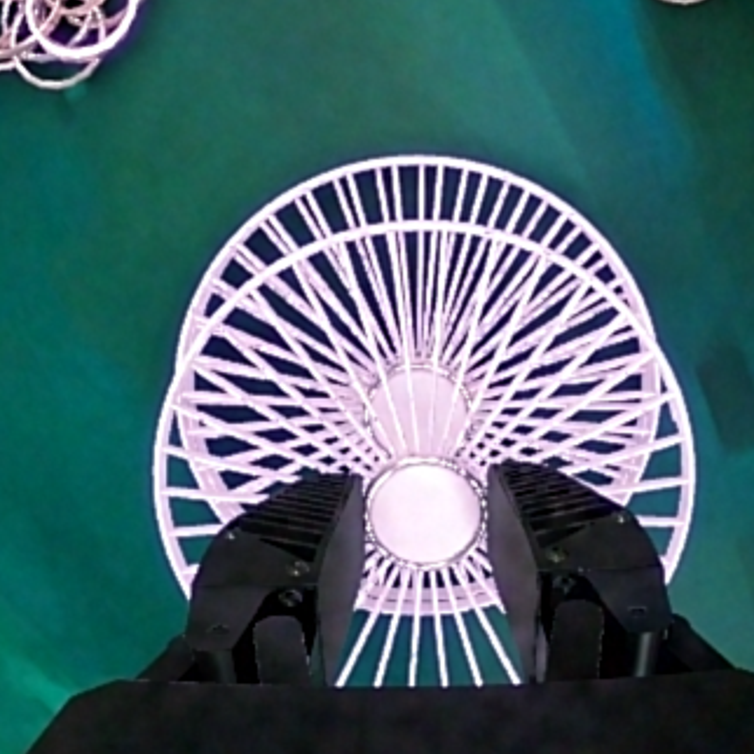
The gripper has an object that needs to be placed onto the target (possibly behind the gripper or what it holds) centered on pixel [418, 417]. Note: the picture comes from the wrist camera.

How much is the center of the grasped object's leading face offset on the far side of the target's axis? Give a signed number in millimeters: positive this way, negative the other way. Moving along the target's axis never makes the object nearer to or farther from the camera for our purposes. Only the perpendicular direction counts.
15.2
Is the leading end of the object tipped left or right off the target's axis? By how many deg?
0°
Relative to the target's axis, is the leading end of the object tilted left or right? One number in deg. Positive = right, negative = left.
0
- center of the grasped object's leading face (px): (424, 497)
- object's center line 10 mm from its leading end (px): (425, 512)
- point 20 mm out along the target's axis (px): (418, 445)
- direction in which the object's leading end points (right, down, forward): [0.02, -0.35, 0.94]
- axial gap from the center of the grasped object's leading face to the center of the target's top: 19.0 mm
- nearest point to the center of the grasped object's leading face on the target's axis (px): (418, 444)
